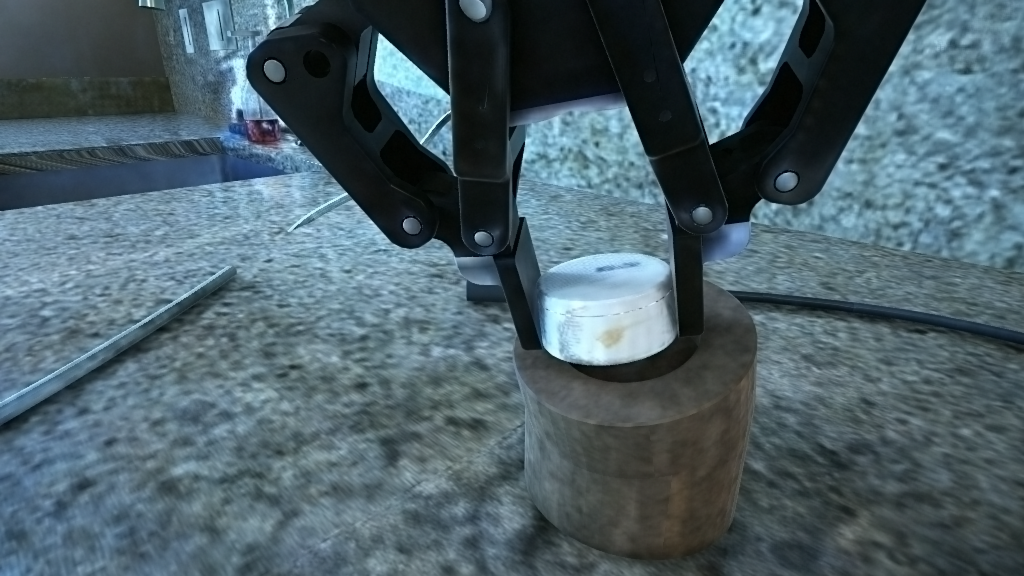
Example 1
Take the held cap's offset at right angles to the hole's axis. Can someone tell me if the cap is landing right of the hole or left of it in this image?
It's landing left of it.
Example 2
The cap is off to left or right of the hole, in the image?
Left
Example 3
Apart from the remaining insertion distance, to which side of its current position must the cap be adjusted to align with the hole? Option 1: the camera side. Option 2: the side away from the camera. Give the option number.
2
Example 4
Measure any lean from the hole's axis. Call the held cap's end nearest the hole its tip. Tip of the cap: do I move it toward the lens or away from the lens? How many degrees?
Away from the lens, 13°
